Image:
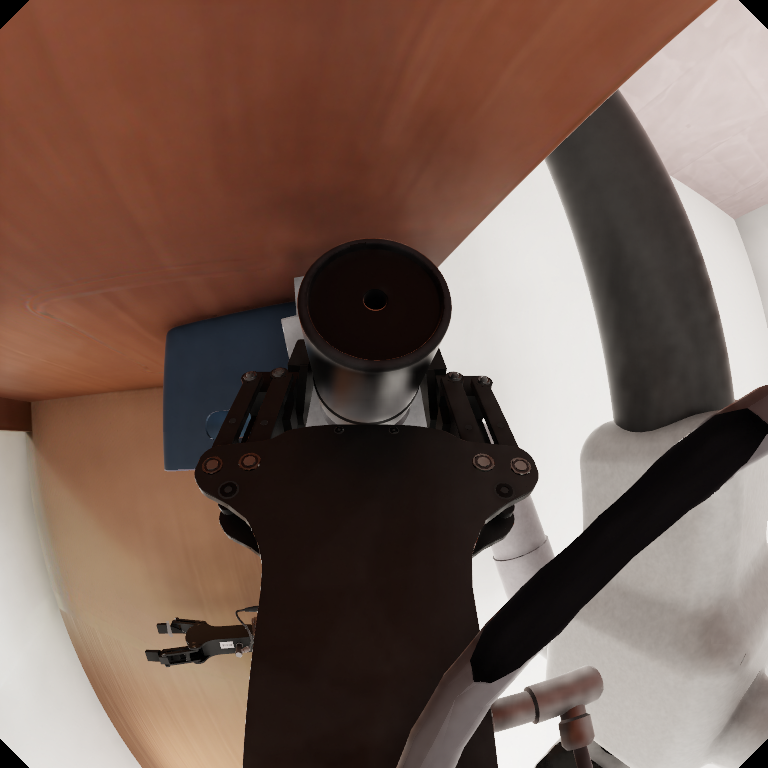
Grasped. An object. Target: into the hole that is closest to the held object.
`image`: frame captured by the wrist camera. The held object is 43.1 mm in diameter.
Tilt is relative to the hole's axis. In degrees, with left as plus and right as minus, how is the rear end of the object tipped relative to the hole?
-3°

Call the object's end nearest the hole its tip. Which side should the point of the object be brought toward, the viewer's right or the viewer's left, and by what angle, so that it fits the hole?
The viewer's right, 3°

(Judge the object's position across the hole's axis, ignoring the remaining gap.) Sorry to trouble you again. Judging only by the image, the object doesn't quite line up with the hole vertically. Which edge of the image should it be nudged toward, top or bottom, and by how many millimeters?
Bottom, 6.7 mm

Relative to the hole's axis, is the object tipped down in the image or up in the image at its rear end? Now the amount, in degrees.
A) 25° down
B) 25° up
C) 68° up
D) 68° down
B

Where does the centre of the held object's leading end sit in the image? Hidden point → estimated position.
[365, 385]

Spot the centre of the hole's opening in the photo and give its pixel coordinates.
[365, 397]

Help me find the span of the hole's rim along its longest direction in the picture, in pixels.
94 px

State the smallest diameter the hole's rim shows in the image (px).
92 px

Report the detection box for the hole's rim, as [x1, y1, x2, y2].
[318, 349, 412, 442]

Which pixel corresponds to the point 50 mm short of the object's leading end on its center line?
[370, 337]

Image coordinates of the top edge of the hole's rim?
[364, 349]

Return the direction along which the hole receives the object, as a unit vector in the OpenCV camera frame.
[-0.03, -0.13, 0.99]

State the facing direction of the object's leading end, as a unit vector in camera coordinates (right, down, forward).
[-0.08, 0.30, 0.95]

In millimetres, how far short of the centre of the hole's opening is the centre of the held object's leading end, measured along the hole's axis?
Can't tell exactly when looking along the axis: roughly 5 to 23 mm. A side view would settle it.

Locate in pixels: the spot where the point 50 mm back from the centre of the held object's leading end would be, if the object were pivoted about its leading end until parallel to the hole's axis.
[361, 407]

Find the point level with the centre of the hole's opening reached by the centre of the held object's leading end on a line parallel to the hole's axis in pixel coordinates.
[366, 382]
